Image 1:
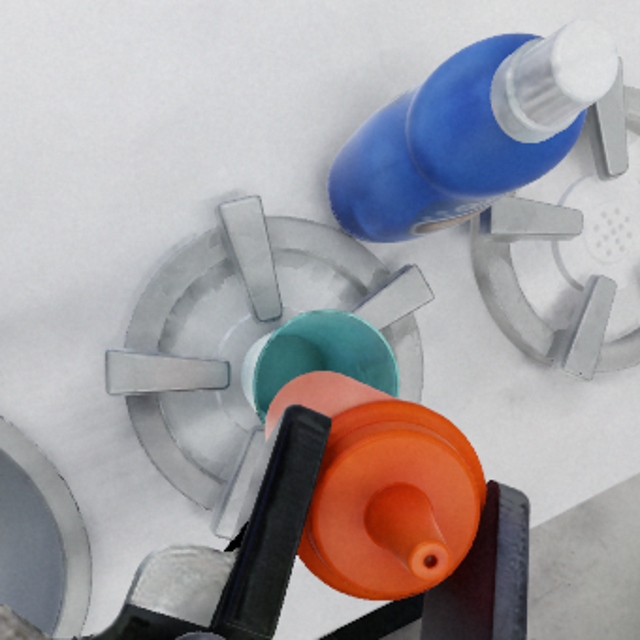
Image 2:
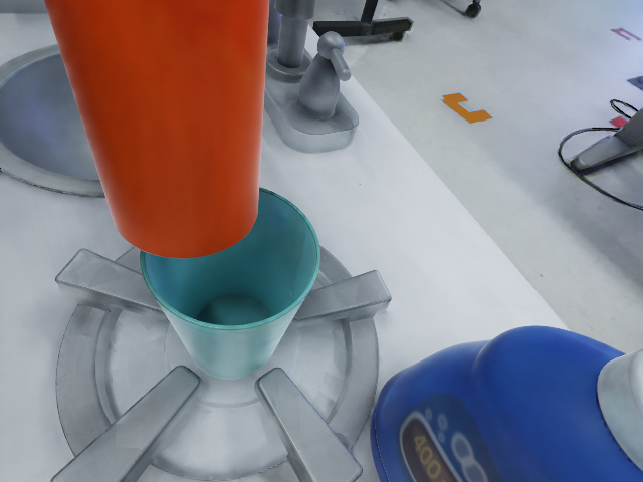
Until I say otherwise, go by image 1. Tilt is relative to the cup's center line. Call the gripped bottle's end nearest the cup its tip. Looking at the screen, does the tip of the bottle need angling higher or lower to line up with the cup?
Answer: Lower
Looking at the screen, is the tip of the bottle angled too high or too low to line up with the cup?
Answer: Too high
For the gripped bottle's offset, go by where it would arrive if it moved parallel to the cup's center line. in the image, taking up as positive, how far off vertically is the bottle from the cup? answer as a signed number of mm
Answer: -12.9 mm
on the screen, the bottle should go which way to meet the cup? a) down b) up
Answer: b
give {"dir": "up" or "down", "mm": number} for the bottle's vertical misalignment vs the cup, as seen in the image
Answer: {"dir": "down", "mm": 12.9}
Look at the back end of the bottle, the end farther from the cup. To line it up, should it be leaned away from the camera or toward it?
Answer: Away
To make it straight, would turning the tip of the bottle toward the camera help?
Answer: Yes
